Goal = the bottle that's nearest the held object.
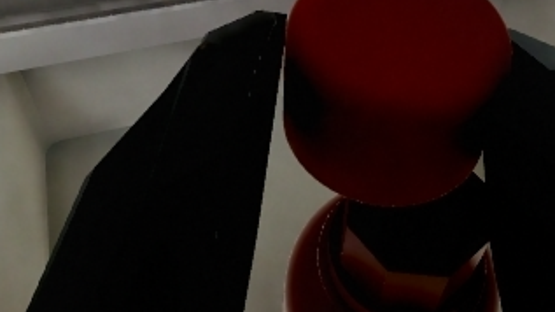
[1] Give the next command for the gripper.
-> Swing the held object's top 4.8° closer to the camera, pivoting on its lower end. Shift the held object 8.8 mm right and 2.7 mm closer to the camera. Then slide it straight on.
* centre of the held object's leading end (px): (383,119)
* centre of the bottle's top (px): (419,203)
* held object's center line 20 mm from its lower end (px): (401,24)
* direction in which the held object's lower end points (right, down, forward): [-0.08, 0.72, 0.69]
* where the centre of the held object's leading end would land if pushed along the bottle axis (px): (372,174)
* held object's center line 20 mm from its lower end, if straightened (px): (401,34)
